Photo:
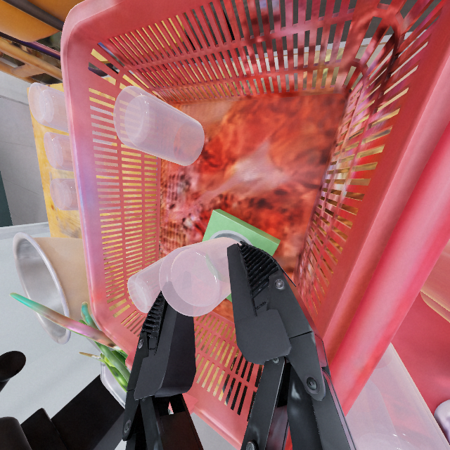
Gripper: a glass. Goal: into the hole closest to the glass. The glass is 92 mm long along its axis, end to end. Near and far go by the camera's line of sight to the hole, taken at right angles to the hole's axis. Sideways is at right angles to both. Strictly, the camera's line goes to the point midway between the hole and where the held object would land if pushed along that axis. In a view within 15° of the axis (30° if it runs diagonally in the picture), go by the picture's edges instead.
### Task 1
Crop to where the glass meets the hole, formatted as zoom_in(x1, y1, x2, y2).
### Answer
zoom_in(120, 210, 280, 370)
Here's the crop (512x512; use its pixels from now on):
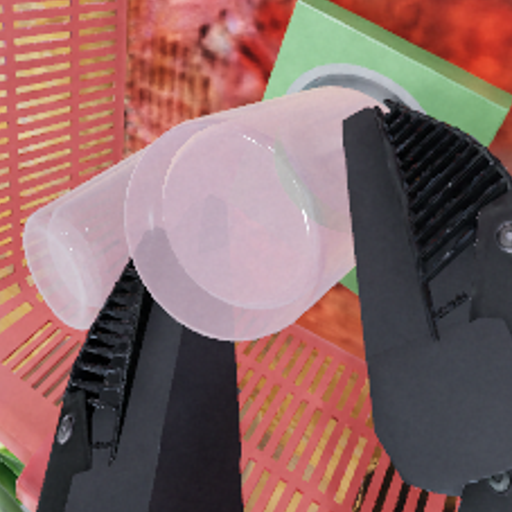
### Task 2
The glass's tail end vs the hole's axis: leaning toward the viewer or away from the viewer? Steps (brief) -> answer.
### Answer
If it were straight, the glass would be seen about 35° from end-on
It's seen about 21° from end-on
Its tail end leans 35 - 21 = 14° toward the viewer, so its leading end points away from the viewer
Final answer: Toward
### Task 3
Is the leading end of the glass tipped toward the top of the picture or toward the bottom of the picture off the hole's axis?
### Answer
Down
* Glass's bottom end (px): (341, 160)
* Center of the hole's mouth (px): (355, 145)
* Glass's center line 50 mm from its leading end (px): (287, 187)
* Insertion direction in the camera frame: [0.43, -0.19, 0.88]
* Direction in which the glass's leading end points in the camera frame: [0.34, 0.06, 0.94]
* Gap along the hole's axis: 16.8 mm
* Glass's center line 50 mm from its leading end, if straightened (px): (273, 223)
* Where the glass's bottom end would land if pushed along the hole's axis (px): (357, 145)
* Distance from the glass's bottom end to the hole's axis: 0.8 mm
